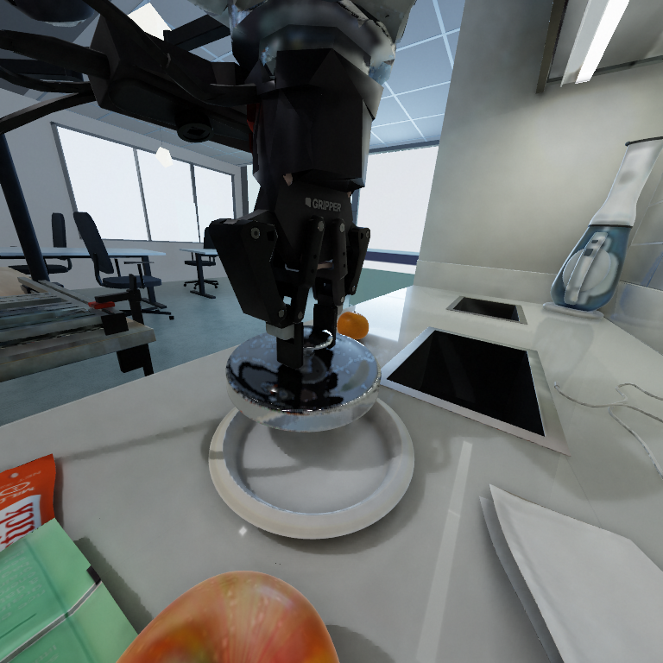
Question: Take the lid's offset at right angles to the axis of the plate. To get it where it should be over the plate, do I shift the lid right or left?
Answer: right

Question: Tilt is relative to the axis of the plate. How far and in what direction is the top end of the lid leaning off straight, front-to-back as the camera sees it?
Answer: 5.4° toward the camera

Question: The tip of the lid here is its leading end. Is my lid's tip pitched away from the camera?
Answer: Yes.

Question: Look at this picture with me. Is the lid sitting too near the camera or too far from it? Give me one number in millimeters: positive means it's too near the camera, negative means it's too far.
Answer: -36.1 mm
